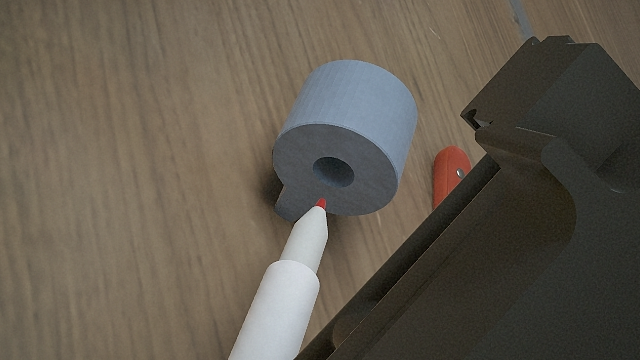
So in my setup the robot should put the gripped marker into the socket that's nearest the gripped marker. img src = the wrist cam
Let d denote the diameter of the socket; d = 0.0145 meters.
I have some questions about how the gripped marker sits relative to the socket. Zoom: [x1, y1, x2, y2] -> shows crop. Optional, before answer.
[230, 80, 450, 300]
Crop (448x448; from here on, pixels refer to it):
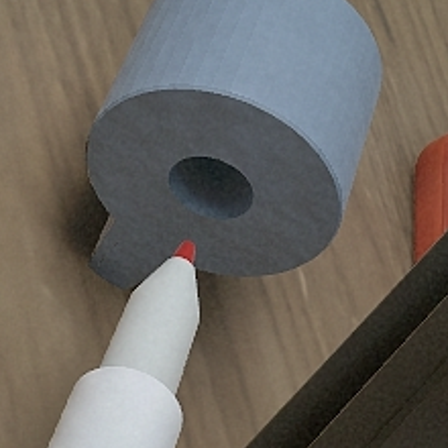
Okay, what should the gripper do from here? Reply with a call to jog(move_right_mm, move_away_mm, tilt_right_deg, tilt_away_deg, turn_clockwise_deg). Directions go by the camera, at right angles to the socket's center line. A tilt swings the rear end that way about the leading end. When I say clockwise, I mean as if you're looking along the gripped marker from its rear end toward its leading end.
jog(0.0, -0.3, 0, 12, 0)
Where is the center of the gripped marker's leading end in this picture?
[189, 243]
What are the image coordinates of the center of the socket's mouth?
[210, 188]
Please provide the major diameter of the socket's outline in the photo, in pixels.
89
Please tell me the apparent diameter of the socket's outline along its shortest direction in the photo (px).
58
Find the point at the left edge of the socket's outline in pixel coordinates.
[169, 172]
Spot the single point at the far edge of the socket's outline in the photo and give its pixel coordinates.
[200, 215]
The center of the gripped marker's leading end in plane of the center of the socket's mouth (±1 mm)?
no
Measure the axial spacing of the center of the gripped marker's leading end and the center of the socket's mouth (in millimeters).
12.2
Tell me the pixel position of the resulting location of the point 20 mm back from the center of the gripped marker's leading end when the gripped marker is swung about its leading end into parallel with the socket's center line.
[151, 339]
